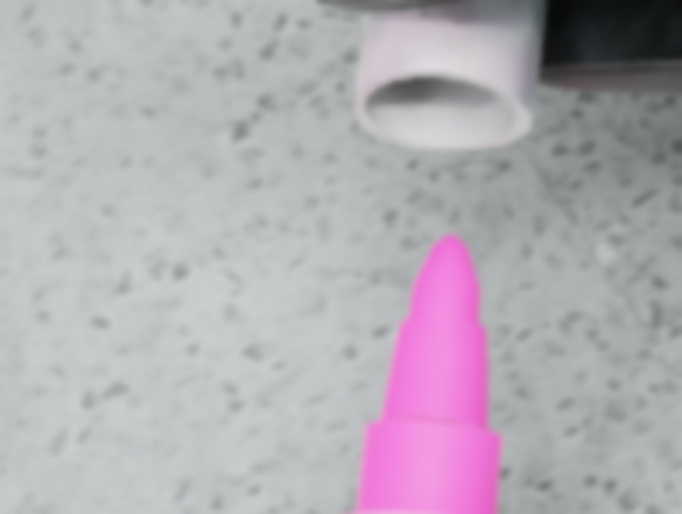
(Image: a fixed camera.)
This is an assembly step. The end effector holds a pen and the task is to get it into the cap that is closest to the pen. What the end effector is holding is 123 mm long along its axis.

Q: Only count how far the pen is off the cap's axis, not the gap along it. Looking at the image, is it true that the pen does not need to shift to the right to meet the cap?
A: Yes
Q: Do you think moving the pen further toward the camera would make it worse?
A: No
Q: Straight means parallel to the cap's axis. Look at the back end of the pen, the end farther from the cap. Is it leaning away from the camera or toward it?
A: Away
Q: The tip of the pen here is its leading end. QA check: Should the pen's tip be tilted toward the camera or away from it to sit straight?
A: The tip should be tilted 8° away from the camera.
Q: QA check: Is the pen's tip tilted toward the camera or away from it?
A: The tip is tilted 8° toward the camera.
